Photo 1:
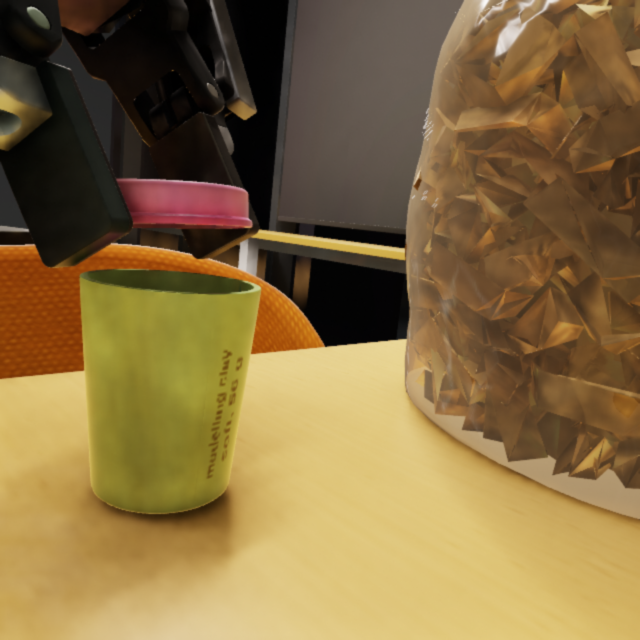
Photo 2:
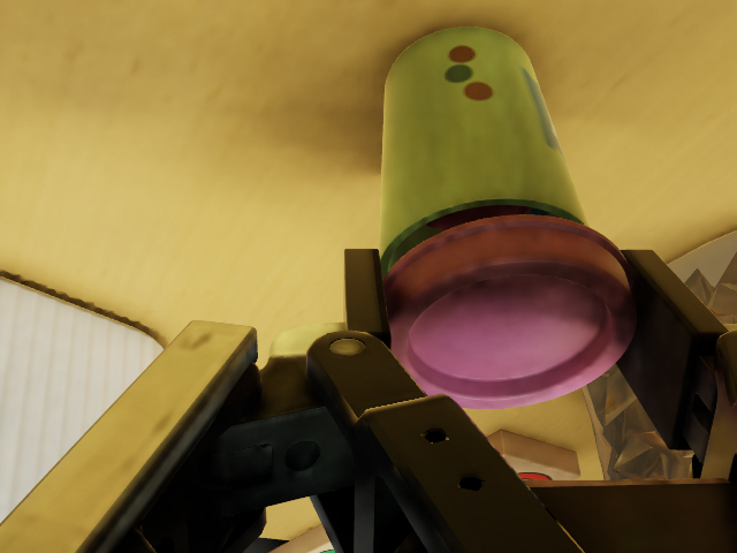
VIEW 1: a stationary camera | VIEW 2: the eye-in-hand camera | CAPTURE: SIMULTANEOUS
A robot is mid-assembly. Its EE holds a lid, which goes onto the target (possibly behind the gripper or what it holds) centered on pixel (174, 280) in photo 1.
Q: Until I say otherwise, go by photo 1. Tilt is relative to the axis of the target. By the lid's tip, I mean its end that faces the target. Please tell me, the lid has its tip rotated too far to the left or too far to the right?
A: Too far to the right.
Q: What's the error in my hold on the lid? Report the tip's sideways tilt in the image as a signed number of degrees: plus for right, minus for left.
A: 5°
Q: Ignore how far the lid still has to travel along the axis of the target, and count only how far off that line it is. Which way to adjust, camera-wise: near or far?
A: Near.
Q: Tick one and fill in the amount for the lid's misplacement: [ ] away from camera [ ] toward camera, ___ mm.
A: Away from camera, 4.5 mm
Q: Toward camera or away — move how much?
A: 4.5 mm toward the camera.
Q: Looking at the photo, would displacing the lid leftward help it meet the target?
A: No
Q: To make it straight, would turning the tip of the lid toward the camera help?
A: No
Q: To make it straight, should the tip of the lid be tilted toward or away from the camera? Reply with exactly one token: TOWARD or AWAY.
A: AWAY
